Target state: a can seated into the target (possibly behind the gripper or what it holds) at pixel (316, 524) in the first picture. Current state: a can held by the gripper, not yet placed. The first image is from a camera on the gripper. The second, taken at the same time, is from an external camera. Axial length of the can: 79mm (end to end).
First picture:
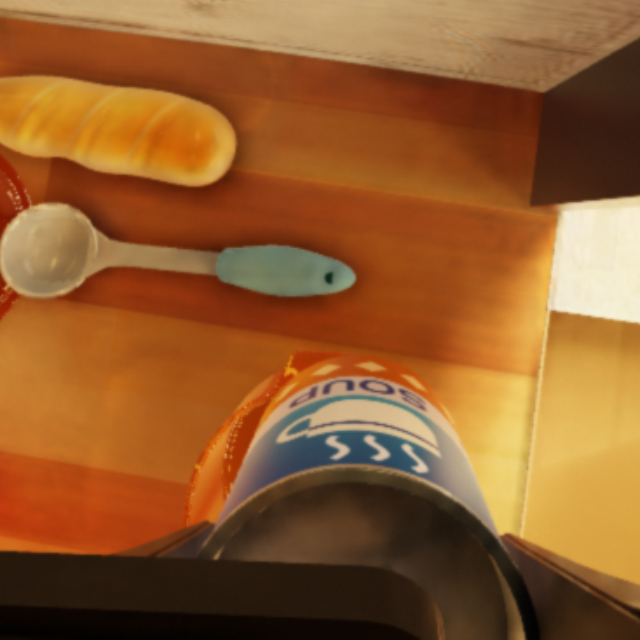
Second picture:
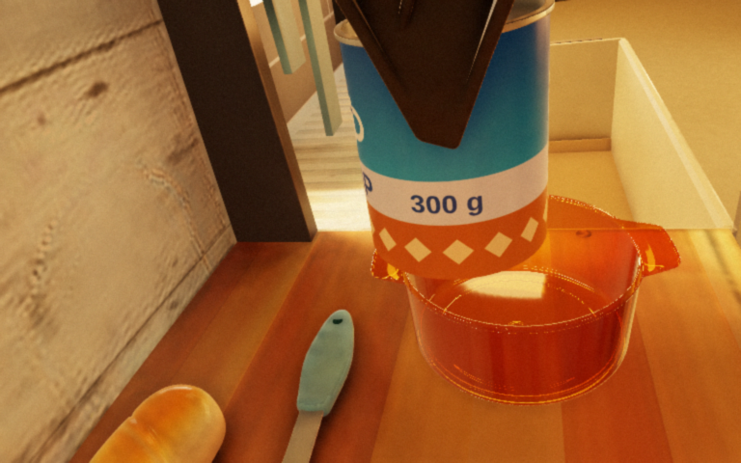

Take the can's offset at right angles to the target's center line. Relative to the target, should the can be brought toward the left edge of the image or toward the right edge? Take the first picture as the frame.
It should be brought toward the left edge.
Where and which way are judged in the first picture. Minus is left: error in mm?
10.1 mm
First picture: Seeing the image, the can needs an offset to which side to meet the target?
The left
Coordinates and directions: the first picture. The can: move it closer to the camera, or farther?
Farther
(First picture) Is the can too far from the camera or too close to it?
Too close to the camera, by 21.2 mm.
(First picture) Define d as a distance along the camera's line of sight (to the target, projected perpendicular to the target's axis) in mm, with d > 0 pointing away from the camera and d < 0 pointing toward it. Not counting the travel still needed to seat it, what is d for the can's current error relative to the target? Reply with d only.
-21.2
